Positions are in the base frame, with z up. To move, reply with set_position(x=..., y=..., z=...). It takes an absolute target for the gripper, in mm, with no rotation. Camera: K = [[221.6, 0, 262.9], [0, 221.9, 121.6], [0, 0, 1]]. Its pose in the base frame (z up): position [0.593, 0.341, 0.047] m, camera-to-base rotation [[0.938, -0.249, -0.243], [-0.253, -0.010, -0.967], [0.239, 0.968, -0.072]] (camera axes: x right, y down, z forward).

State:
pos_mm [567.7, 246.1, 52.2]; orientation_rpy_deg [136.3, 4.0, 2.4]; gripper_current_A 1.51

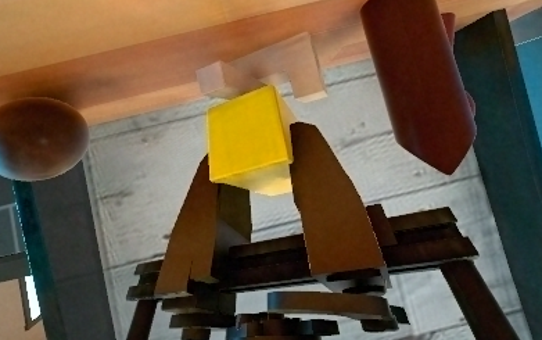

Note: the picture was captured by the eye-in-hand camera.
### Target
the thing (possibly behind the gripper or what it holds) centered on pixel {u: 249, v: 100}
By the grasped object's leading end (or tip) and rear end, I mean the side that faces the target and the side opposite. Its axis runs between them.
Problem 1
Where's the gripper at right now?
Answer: [567.7, 246.1, 52.2]
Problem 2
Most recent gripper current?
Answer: 1.51 A
